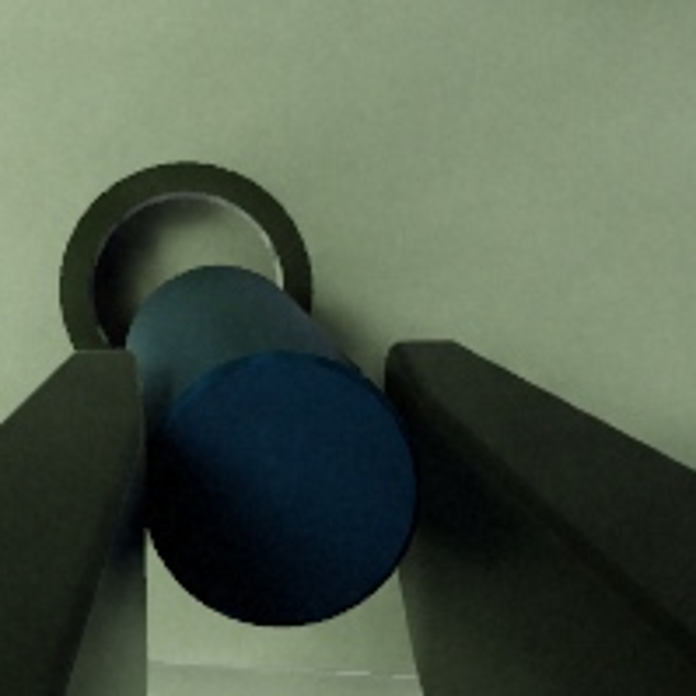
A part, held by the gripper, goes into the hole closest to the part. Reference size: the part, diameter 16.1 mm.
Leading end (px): (218, 357)
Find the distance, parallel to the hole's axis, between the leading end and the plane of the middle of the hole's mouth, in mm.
Unclear when looking along the axis: probably 0 to 16 mm. A look from the side would help.
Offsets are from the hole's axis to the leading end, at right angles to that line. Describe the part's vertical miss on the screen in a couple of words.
Too far down
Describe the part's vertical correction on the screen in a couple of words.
Move it up
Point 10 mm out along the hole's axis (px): (185, 286)
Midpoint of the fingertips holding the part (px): (236, 423)
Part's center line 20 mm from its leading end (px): (238, 399)
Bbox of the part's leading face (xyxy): [125, 264, 311, 449]
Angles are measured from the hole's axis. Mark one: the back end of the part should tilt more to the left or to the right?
left
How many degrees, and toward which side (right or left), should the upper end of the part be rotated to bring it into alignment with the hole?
3° to the left
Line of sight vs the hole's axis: 1 degree
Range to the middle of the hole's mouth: 14.9 cm
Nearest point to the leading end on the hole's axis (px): (185, 287)
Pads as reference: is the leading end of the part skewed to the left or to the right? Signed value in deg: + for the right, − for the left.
0
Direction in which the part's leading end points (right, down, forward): [0.00, -0.07, 1.00]
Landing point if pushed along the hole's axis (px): (217, 356)
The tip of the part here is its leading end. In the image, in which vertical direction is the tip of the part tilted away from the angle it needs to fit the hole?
Up
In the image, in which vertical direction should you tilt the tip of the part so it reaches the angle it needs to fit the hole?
Down
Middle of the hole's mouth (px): (185, 288)
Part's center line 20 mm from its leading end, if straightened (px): (223, 363)
